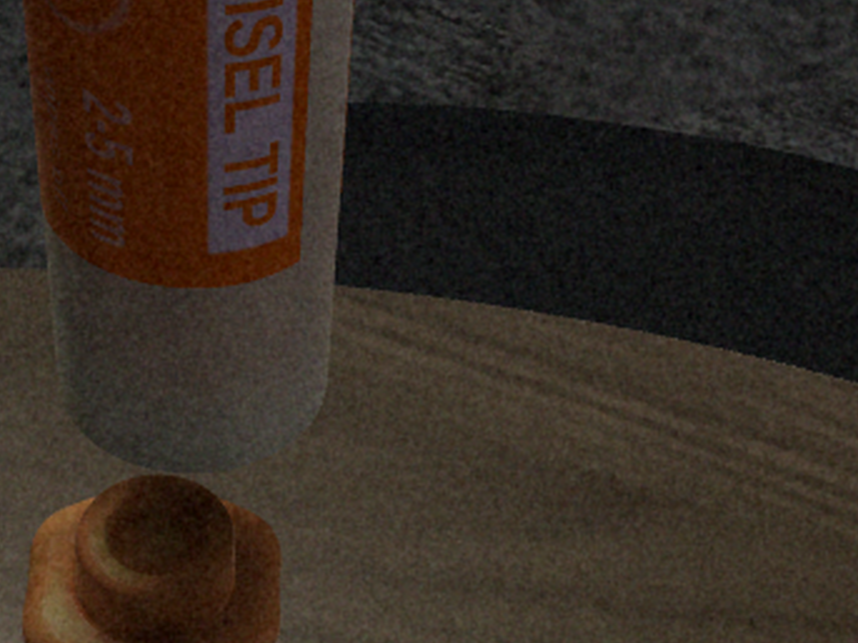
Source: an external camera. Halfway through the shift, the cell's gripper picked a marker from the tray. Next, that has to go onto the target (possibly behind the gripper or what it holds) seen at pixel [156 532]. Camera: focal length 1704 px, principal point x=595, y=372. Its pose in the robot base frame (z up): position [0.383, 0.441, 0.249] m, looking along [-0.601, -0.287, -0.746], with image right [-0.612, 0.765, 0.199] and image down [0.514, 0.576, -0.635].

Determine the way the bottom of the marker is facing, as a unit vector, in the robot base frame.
[0.03, 0.08, -1.00]
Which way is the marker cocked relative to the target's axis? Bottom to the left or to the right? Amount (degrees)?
2 degrees right
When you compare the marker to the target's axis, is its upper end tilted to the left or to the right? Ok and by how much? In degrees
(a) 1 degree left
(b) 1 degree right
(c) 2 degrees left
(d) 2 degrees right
c
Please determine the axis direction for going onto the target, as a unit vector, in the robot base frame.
[0.00, 0.00, -1.00]
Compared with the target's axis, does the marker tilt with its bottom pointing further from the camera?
No
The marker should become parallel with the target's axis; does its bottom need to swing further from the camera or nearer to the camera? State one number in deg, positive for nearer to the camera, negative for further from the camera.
-5
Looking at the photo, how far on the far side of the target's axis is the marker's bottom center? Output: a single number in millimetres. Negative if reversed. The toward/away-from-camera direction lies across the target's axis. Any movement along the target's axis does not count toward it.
4.9
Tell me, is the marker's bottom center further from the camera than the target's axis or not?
Yes
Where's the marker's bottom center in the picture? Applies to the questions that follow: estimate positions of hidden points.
x=195, y=377
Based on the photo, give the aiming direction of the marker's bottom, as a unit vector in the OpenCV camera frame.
[-0.16, 0.70, 0.70]
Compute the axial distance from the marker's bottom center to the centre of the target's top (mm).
11.2
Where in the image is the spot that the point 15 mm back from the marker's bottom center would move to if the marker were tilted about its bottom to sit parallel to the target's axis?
x=201, y=221
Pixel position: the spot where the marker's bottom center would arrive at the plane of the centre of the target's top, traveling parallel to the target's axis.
x=191, y=476
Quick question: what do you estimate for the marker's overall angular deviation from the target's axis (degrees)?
5
